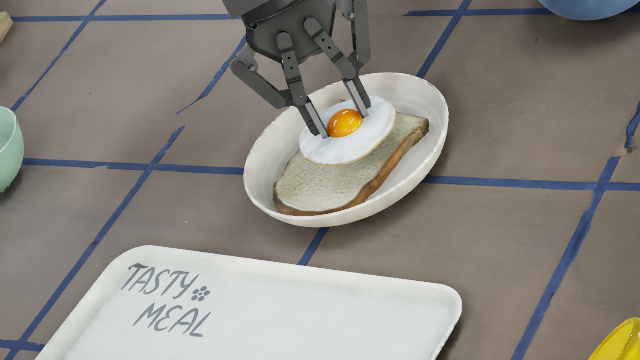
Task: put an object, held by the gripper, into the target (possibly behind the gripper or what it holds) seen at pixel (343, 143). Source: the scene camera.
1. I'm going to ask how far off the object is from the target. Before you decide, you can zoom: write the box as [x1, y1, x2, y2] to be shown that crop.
[230, 0, 590, 360]
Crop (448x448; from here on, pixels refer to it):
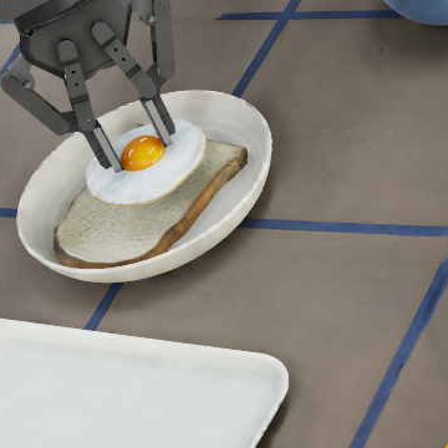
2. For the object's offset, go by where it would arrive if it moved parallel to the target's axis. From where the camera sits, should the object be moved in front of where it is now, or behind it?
behind
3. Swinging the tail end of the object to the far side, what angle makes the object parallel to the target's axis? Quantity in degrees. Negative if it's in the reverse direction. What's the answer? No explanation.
-1
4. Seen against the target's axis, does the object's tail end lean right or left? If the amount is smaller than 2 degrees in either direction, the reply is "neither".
neither
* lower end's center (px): [148, 164]
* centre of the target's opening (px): [141, 178]
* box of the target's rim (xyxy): [19, 93, 266, 269]
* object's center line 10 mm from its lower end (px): [143, 154]
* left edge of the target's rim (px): [22, 233]
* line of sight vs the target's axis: 55 degrees
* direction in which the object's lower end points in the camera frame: [0.37, 0.74, 0.56]
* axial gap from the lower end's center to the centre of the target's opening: 13.1 mm
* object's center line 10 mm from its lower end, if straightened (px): [143, 154]
